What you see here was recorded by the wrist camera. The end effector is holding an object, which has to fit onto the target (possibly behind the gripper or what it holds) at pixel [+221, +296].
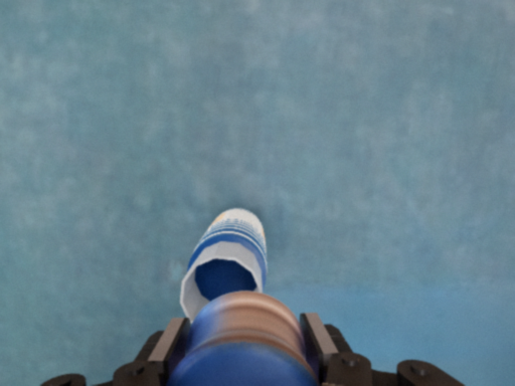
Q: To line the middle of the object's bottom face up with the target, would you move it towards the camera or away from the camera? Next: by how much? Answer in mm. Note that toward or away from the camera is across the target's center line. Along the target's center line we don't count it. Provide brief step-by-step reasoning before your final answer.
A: Leading end at (245, 346), target at (221, 296)
Gap along the axis ≈ 33.0 mm
Pushed straight on, it lands at (247, 313)
Its miss has a component of 13.0 px away from the camera
Scale that way ≈ 1.99 px/mm
Offset = 13.0 / 1.99 = 6.5 mm
=> 6.5 mm towards
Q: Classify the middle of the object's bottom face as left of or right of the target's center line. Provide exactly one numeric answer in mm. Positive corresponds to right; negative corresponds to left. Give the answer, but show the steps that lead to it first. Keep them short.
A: Leading end at (245, 346), target at (221, 296)
Gap along the axis ≈ 33.0 mm
Pushed straight on, it lands at (247, 313)
Its miss has a component of 28.6 px right
Scale that way ≈ 2.04 px/mm
Offset = 28.6 / 2.04 = 14.0 mm
=> +14.0
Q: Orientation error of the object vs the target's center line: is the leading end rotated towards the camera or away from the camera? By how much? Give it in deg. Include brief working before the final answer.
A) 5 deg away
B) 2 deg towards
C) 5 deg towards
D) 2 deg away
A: If it were straight, the object would be seen about 27° from end-on
It's seen about 32° from end-on
Its tail end leans 32 - 27 = 5° away from the camera, so its leading end points towards the camera
=> C
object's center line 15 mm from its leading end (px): (244, 370)
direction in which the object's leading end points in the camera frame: [-0.01, -0.15, 0.99]
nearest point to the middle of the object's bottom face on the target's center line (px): (213, 325)
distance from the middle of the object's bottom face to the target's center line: 15.5 mm
